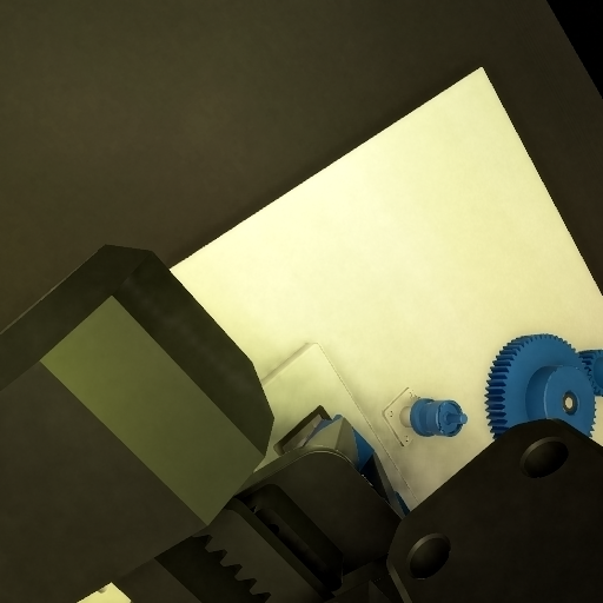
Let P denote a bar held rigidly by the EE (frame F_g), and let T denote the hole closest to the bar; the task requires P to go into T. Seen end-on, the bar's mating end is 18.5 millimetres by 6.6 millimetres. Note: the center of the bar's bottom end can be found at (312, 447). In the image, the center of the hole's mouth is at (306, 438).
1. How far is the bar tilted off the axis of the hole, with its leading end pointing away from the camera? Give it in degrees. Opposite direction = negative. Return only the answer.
0
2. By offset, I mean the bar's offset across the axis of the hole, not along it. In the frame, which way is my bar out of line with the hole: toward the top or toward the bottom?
bottom
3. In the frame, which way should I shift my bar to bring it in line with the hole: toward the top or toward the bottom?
top
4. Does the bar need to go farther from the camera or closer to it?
Farther from the camera, by 5.0 mm.
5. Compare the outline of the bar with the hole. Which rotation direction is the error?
Counterclockwise
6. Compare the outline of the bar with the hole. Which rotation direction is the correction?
Clockwise
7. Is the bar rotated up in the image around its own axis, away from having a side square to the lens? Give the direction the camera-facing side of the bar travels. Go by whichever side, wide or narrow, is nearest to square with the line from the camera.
Yes
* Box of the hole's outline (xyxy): [281, 412, 330, 464]
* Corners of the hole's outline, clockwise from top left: (281, 447), (319, 412), (330, 429), (292, 464)
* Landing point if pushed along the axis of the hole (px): (293, 444)
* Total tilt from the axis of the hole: 0 degrees
